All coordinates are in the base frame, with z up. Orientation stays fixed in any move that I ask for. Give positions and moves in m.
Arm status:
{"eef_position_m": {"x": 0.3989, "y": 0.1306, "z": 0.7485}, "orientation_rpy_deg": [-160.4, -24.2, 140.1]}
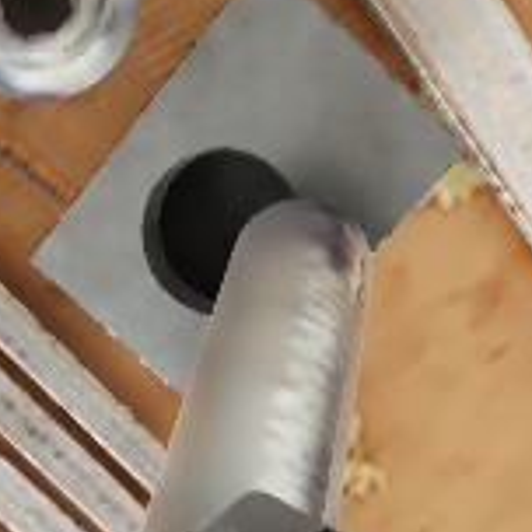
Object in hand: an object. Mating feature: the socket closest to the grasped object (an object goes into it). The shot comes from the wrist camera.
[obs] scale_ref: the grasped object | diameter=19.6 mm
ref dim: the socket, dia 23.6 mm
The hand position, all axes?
{"x": 0.3989, "y": 0.1306, "z": 0.7485}
